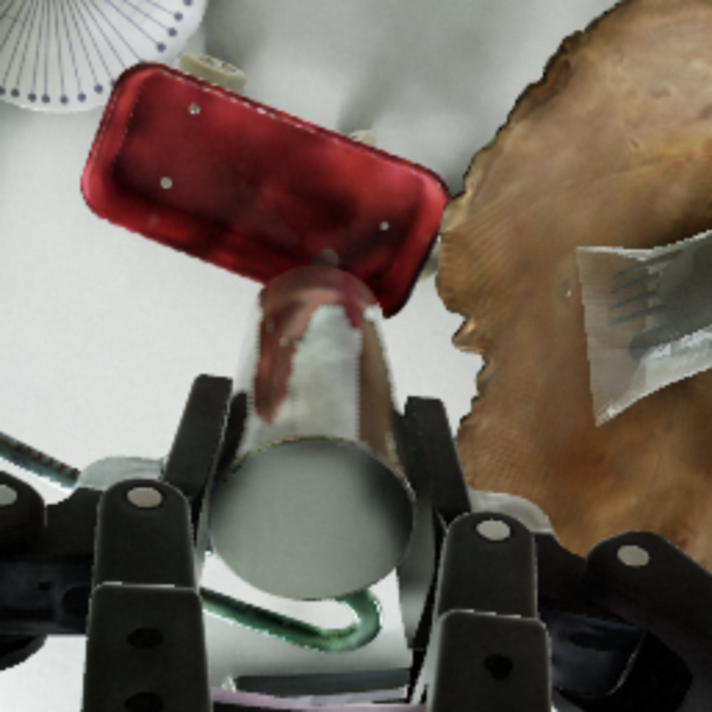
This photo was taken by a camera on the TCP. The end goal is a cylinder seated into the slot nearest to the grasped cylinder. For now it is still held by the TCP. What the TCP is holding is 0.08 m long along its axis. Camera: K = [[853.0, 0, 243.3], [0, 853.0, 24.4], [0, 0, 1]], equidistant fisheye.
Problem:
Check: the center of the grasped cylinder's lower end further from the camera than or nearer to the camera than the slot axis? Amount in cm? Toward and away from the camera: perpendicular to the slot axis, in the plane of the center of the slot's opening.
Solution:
further, 1.9 cm

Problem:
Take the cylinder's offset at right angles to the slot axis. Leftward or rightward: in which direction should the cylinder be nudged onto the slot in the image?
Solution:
Leftward

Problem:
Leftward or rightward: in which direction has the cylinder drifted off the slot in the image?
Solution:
Rightward

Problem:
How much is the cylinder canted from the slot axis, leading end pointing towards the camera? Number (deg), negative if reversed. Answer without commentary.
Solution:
-2.8

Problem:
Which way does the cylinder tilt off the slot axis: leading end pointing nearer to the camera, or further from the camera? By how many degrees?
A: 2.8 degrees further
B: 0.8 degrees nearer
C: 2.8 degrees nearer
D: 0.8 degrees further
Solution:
A
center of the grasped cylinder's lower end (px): (315, 328)
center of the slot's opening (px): (263, 198)
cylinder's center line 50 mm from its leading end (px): (313, 430)
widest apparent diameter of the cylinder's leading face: 137 px
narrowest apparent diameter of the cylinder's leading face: 123 px
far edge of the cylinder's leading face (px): (307, 388)
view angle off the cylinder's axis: 22.5 degrees
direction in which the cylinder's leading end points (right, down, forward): [0.08, -0.04, 1.00]
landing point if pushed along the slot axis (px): (316, 270)
